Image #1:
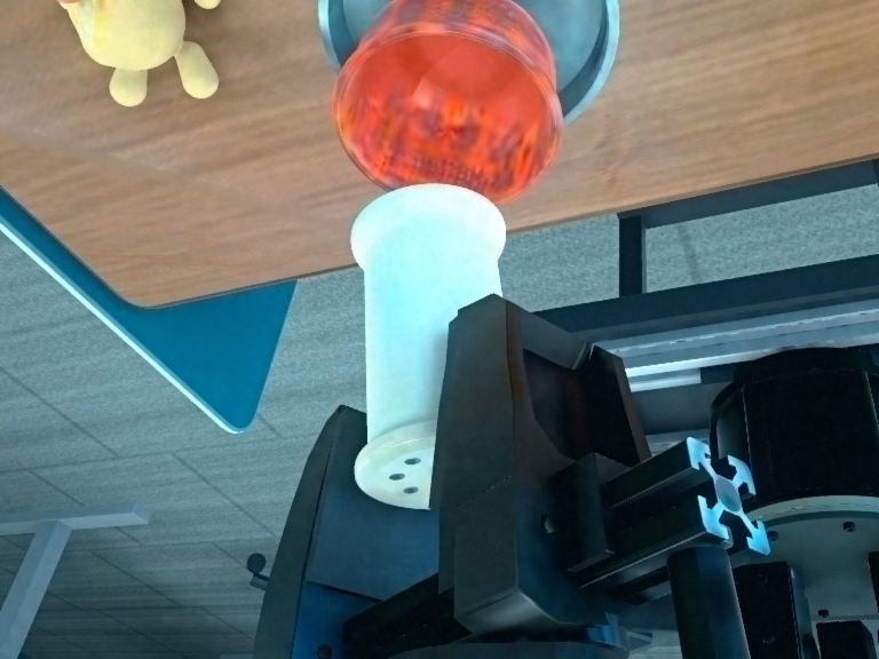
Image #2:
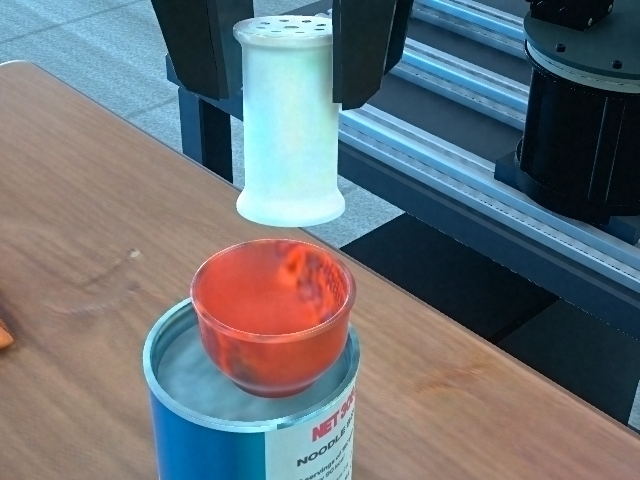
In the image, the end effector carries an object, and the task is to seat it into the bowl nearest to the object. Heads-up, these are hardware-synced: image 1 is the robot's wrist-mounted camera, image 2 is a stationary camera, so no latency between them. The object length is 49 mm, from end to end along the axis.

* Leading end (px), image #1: (428, 236)
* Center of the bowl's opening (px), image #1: (445, 129)
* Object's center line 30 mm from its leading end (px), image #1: (439, 372)
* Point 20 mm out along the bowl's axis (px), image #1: (431, 197)
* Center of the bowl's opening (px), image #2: (273, 285)
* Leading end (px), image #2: (291, 207)
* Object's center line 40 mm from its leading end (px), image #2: (291, 61)
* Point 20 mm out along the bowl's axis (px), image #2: (272, 226)
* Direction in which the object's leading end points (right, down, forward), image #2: [-0.01, 0.92, 0.39]
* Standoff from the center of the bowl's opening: 25 mm
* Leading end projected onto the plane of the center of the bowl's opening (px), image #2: (291, 281)
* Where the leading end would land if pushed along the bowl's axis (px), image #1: (445, 149)

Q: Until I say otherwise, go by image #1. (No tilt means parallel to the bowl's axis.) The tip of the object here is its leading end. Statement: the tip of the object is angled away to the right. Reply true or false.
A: false

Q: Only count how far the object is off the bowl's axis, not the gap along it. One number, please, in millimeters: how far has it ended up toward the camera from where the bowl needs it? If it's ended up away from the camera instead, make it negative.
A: -5 mm

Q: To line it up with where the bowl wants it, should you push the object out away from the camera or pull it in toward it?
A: Pull in

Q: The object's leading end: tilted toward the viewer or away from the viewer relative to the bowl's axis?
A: Toward

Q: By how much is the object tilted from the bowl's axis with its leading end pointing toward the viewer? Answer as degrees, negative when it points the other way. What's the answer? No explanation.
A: 2

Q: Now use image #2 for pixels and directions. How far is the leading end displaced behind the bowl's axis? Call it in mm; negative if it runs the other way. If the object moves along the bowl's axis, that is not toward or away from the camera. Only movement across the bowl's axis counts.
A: 2

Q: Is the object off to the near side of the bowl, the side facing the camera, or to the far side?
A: far
